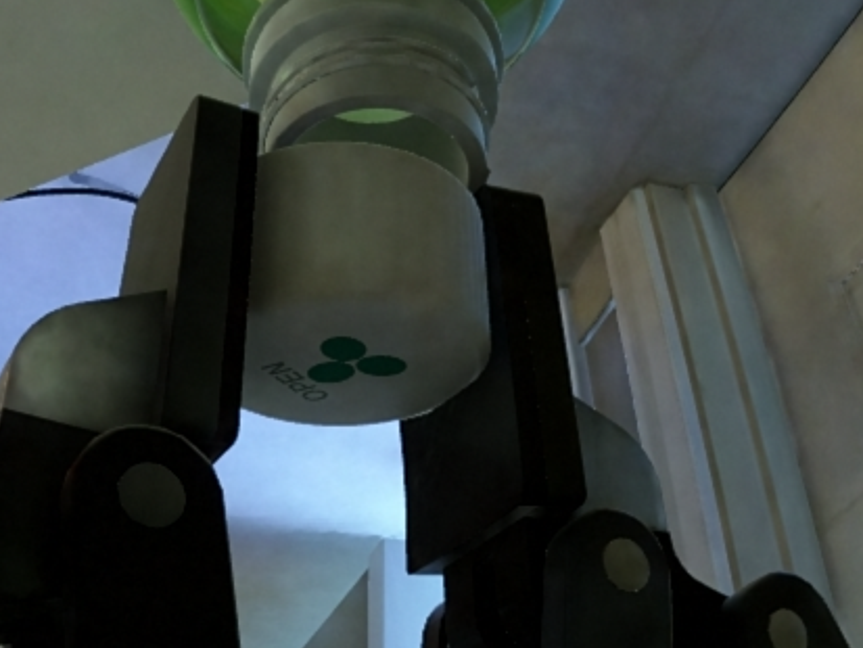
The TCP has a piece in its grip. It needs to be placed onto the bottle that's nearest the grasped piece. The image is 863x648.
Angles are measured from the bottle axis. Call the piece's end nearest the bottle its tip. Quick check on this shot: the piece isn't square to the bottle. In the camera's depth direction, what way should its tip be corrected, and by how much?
Away from the camera, 10°

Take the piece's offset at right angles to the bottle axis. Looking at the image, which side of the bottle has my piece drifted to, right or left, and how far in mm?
Left, 4 mm

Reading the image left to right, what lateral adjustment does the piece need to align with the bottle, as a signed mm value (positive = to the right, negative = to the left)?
+4 mm
